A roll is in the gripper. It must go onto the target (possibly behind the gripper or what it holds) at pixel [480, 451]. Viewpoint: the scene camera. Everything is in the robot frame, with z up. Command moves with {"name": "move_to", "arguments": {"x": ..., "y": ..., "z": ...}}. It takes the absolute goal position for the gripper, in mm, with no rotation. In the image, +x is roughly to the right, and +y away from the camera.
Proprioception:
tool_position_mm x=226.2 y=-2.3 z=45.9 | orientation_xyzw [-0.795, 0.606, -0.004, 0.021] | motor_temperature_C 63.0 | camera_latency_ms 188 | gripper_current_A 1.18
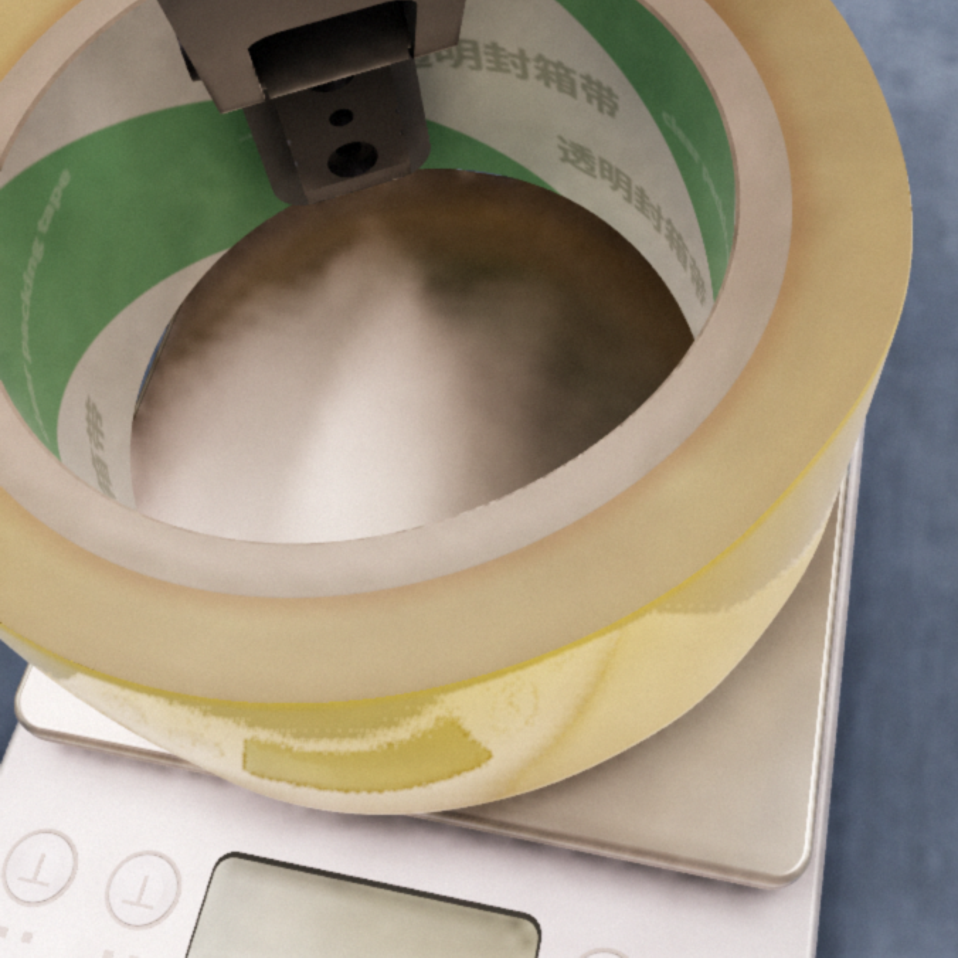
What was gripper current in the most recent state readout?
1.18 A
